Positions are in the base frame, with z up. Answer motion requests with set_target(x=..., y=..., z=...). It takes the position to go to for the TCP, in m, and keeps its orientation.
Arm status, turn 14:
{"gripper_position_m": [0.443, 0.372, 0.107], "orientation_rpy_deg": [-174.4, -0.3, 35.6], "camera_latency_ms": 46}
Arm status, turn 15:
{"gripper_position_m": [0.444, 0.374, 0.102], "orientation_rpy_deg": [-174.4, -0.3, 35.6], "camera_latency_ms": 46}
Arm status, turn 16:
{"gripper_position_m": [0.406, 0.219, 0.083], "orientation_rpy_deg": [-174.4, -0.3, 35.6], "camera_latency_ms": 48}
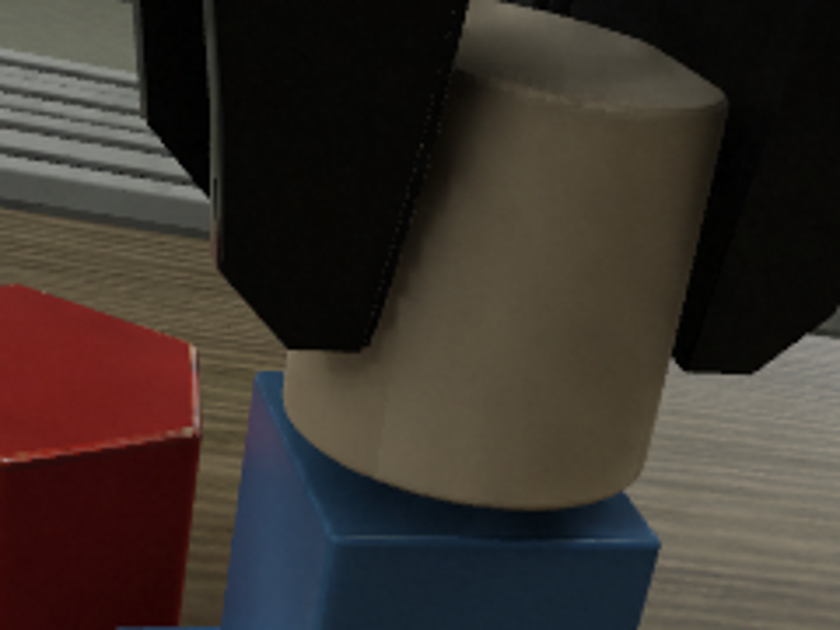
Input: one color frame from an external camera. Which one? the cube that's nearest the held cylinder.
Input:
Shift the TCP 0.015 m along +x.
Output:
set_target(x=0.421, y=0.219, z=0.083)

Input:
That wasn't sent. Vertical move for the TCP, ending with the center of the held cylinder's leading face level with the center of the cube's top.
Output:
set_target(x=0.406, y=0.219, z=0.080)

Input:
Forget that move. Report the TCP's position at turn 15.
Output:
[0.444, 0.374, 0.102]
